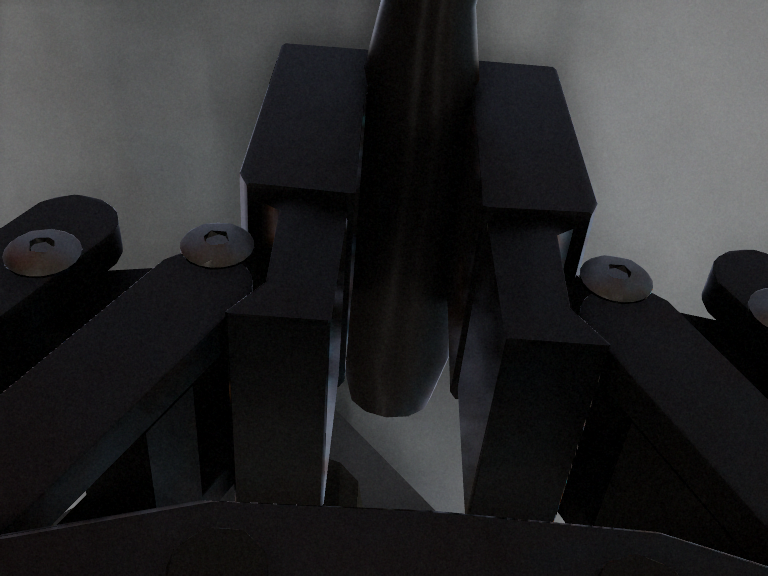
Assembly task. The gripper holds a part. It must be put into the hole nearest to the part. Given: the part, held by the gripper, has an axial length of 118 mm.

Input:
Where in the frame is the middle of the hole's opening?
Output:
(304, 499)
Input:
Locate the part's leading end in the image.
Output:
(388, 399)
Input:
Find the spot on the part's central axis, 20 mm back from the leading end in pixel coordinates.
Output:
(407, 214)
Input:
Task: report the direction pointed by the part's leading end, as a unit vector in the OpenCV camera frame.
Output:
[-0.08, 0.86, 0.51]
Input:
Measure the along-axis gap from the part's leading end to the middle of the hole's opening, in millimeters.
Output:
17.9 mm
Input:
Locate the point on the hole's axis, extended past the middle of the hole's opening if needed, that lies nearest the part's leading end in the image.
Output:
(304, 389)
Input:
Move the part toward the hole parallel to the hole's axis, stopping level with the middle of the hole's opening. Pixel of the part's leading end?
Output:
(379, 509)
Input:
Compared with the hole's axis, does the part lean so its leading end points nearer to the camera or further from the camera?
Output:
nearer
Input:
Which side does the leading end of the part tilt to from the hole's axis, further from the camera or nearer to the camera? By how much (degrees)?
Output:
nearer, 11 degrees
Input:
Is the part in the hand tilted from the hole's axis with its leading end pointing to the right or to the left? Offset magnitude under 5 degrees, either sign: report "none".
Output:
none
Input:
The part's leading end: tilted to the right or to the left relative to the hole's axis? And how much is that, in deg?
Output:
left, 1 degree
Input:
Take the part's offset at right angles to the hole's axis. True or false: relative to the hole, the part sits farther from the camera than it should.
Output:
False
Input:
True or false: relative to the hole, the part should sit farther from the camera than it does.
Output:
True
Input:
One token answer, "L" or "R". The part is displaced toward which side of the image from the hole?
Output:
R
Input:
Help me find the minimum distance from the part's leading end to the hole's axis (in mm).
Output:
8.3 mm
